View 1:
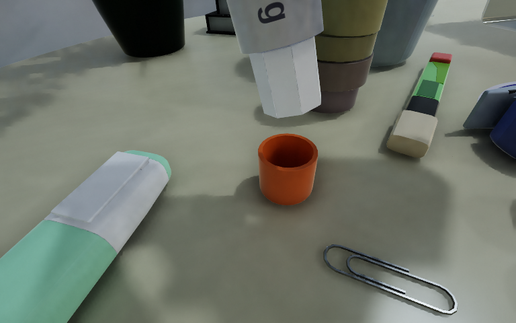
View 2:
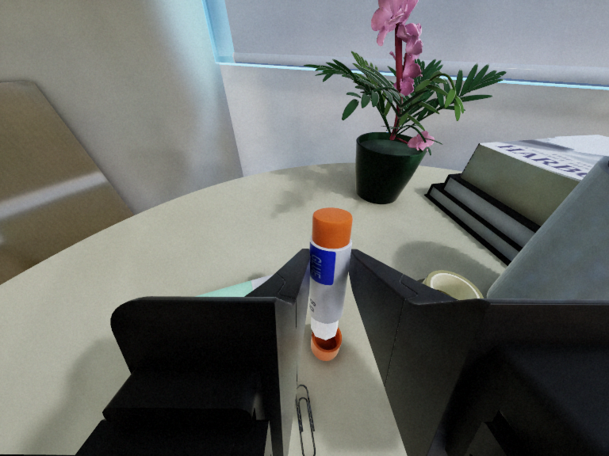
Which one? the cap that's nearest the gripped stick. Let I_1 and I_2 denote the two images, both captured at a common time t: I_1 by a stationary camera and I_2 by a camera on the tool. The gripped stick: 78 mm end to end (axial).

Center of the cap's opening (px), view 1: (287, 150)
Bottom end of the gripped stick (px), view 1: (292, 104)
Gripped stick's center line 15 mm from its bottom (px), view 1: (282, 48)
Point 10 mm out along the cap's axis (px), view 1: (289, 126)
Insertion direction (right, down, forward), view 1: [0.04, 0.75, 0.66]
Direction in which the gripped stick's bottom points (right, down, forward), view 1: [0.25, 0.80, 0.54]
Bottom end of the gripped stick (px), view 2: (324, 327)
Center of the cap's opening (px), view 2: (326, 335)
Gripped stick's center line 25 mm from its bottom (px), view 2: (326, 298)
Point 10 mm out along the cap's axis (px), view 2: (328, 330)
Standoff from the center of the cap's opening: 20.5 mm
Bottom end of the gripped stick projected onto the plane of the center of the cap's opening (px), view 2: (321, 339)
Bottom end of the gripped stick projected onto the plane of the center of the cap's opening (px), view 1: (289, 158)
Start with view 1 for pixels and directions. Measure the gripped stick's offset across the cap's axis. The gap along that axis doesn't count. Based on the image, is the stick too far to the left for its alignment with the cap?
No
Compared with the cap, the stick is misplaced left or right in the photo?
Right
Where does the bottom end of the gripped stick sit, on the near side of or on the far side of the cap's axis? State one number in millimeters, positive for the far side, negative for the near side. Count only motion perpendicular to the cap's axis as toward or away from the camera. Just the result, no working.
-4.6
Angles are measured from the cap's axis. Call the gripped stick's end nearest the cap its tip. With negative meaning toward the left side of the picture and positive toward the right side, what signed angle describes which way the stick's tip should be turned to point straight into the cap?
-13.2°
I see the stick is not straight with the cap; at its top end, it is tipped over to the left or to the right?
It is tipped to the left.
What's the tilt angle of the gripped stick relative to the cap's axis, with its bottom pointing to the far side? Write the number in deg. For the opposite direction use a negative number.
-6.0
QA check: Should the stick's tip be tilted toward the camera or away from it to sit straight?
The tip should be tilted 6.0° away from the camera.
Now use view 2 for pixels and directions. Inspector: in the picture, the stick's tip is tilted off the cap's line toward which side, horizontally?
Right
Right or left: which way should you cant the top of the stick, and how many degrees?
Right, 5.0 degrees
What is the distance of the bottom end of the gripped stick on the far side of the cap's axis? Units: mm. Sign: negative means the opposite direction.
-3.7
